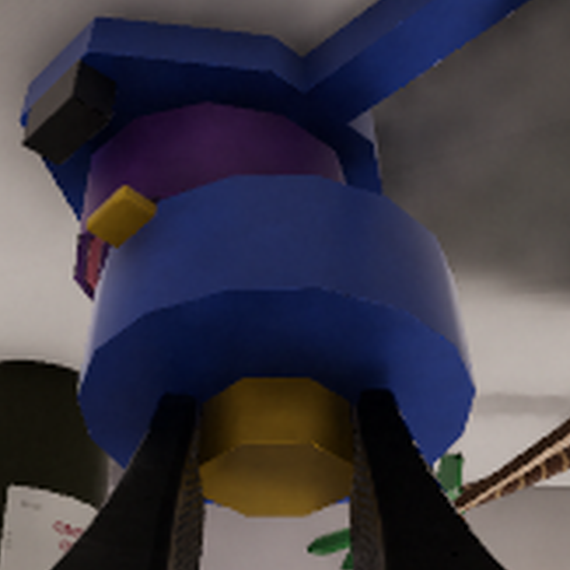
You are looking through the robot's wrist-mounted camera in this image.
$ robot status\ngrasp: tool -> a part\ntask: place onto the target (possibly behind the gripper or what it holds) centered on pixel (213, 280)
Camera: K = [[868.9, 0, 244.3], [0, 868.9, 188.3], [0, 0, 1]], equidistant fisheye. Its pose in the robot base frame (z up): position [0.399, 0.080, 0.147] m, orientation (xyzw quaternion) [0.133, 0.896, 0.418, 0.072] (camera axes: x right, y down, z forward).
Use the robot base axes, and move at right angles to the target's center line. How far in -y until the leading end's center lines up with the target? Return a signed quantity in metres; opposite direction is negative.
-0.008
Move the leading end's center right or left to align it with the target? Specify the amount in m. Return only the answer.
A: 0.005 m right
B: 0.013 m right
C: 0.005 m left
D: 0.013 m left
D
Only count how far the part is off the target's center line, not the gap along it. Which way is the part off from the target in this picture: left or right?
right
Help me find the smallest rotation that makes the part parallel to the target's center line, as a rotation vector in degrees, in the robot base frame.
[-9, 3, 0]
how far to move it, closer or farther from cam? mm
farther, 13 mm
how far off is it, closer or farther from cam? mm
closer, 13 mm
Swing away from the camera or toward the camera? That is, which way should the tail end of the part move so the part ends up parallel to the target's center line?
Away
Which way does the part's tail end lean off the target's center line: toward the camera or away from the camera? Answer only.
Toward
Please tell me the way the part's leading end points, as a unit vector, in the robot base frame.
[0.04, 0.15, -0.99]
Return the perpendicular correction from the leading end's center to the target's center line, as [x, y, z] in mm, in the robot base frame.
[16.7, 8.1, 0.0]
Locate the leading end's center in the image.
(276, 309)
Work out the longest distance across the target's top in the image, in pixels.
280
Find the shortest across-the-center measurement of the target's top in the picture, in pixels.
157
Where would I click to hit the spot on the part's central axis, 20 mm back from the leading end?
(276, 391)
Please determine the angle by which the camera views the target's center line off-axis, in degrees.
56
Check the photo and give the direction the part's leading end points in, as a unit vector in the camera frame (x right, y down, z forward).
[0.02, -0.66, 0.75]
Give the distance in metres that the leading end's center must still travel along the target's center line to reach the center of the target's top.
0.015 m
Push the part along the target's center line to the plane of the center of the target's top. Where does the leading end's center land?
(275, 247)
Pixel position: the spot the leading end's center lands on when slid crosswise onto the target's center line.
(210, 340)
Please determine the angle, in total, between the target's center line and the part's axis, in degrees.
9
